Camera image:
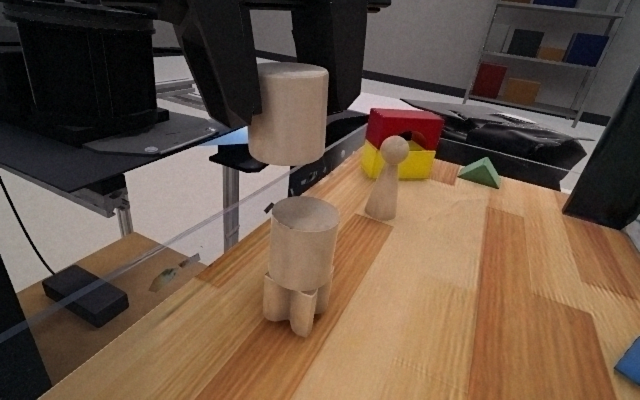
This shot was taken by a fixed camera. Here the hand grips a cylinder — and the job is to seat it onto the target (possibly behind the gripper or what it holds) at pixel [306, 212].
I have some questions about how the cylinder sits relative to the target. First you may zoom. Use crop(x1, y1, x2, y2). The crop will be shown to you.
crop(120, 0, 400, 280)
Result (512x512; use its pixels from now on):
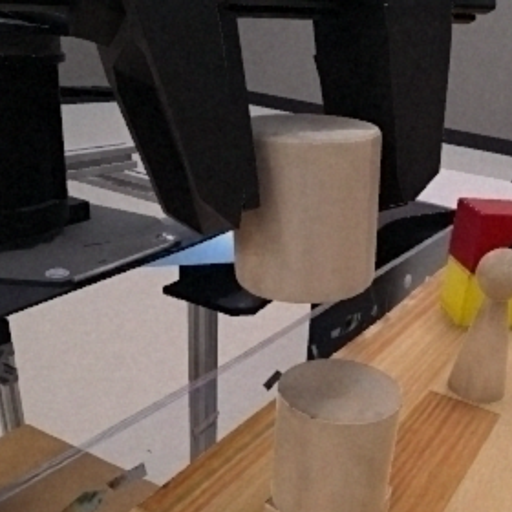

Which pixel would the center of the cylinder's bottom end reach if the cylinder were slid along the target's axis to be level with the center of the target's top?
(297, 378)

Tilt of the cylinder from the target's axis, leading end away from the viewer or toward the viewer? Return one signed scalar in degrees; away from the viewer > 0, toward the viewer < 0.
1

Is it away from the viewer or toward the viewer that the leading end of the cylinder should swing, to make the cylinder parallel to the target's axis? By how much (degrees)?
toward, 1°

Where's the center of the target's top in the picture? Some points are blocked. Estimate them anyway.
(340, 388)

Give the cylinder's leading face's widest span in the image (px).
138 px

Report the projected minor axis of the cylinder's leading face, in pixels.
52 px

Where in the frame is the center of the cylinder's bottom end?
(305, 277)

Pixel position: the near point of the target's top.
(339, 423)

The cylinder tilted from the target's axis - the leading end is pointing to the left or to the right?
right

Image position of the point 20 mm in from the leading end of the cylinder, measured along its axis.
(305, 181)

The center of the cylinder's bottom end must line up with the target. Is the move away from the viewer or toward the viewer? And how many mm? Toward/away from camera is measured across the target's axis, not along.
toward, 2 mm

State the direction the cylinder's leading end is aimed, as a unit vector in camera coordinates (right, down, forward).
[-0.04, 0.87, 0.49]
